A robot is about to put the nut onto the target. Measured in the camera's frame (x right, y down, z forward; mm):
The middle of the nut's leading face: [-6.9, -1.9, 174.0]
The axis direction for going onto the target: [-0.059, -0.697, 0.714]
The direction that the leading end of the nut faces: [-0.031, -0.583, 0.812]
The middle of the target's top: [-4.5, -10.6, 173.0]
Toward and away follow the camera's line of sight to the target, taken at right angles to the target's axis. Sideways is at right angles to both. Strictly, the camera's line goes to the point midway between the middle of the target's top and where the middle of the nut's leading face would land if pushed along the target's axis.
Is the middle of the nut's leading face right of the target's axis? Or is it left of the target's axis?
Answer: left
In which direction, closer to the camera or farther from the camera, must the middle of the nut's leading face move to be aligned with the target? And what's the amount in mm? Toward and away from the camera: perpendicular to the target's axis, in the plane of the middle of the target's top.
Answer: 6.9 mm closer
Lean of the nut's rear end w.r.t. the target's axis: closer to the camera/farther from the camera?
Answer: closer
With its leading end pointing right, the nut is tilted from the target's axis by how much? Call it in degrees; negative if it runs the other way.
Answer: 1.4
